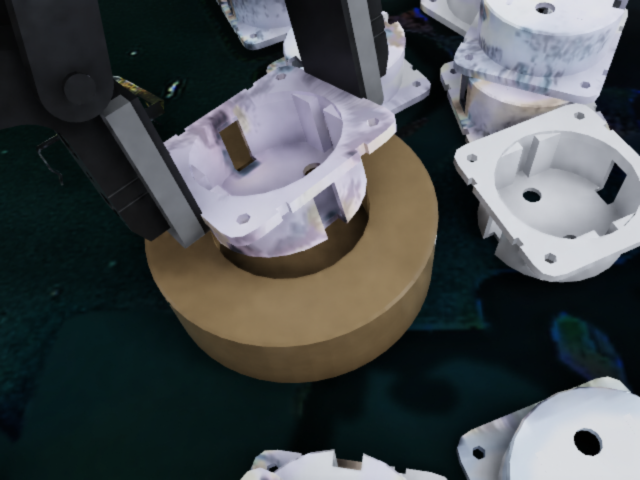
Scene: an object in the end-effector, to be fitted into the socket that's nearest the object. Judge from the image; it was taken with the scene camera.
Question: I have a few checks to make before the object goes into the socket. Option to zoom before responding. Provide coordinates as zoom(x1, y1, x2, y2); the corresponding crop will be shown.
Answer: zoom(120, 20, 450, 350)
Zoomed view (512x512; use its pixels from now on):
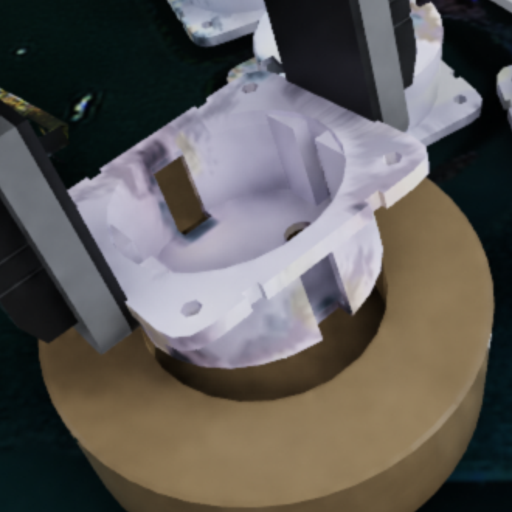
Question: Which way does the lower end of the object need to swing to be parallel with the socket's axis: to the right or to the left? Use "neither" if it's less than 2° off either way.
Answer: Left
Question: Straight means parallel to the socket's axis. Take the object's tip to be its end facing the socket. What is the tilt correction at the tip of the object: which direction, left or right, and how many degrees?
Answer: Left, 6.8°
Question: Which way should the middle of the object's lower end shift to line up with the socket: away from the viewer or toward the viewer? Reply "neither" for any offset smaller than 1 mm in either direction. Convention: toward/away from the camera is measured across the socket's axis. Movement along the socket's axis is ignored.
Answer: neither
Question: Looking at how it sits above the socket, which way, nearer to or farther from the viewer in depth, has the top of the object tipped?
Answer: Away from the viewer
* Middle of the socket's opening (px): (262, 293)
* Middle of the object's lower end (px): (258, 273)
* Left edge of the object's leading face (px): (138, 310)
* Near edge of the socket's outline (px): (285, 398)
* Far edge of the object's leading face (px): (244, 198)
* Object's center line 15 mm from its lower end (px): (231, 203)
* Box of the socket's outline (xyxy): [139, 200, 387, 401]
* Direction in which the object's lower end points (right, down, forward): [0.24, 0.65, 0.72]
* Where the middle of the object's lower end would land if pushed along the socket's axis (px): (263, 294)
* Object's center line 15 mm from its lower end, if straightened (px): (244, 211)
